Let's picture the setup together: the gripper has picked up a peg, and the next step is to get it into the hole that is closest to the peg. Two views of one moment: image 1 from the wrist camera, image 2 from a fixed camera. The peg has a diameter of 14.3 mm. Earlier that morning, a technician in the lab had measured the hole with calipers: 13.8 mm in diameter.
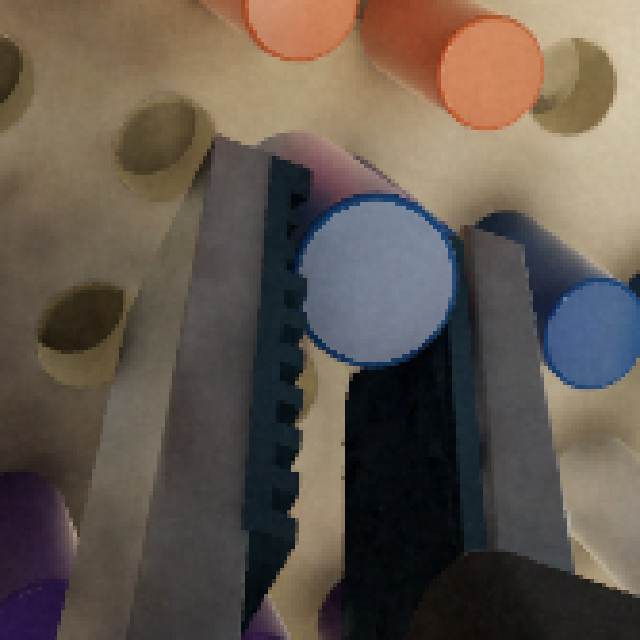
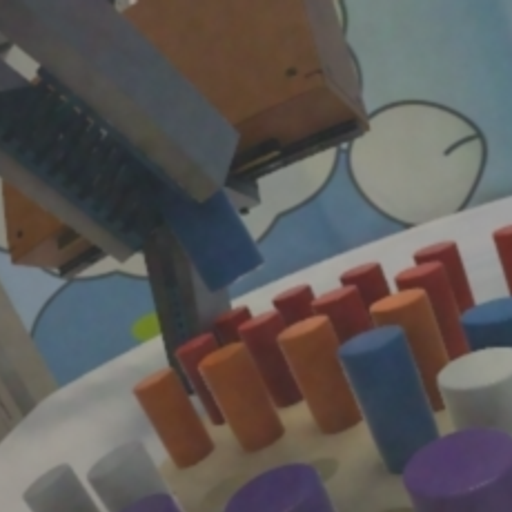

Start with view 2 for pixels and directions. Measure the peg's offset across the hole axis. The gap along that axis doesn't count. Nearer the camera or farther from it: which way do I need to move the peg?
Nearer the camera.

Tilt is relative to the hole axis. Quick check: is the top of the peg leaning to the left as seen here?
Yes.

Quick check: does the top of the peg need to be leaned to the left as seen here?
No.

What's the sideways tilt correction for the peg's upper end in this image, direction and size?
Right, 6°

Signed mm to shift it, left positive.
4.3 mm

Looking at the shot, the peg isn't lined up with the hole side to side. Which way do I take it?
Left

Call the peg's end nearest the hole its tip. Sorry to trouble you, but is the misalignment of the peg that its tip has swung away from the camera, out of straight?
No

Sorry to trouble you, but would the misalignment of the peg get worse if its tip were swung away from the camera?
No

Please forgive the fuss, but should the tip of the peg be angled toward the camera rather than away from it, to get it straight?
No
